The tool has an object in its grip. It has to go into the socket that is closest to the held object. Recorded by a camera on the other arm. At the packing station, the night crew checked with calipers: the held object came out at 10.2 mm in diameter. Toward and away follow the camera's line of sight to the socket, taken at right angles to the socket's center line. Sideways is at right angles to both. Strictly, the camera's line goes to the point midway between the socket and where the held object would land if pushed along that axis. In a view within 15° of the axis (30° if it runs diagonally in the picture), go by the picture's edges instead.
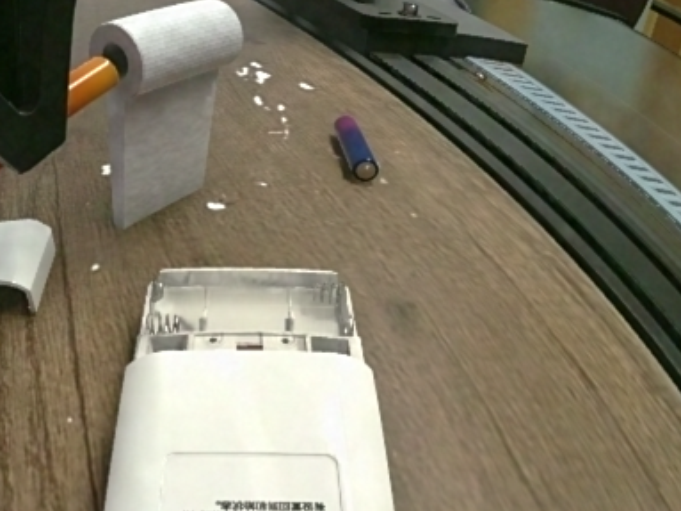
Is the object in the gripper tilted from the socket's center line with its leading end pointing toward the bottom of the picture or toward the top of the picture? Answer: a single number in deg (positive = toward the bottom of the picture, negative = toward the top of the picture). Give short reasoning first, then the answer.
Leading end at (106, 71)
10 mm back along its center line: (78, 89)
If it were straight, that would be at (75, 82)
The difference has a component of 7.2 px toward the bottom of the picture
At about 3.61 px/mm, that's 7.2 / 3.61 = 2.0 mm
Its rear end leans asin(2.0 / 10) = 12° that way, so its leading end points toward the top of the picture
=> -12
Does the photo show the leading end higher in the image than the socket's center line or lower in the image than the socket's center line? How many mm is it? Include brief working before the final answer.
Leading end at (106, 71), socket at (114, 61)
Gap along the axis ≈ 3.5 mm
Pushed straight in, it lands at (116, 67)
Its miss has a component of 6.6 px toward the bottom of the picture
Scale that way ≈ 3.45 px/mm
Offset = 6.6 / 3.45 = 1.9 mm
=> 1.9 mm lower
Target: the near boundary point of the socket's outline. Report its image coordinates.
(126, 57)
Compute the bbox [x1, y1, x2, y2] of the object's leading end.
[92, 55, 120, 86]
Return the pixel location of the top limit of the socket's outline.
(108, 43)
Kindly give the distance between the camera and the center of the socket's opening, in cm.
17.3 cm
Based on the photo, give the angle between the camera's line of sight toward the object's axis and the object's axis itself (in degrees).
56
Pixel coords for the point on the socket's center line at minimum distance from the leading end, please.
(104, 64)
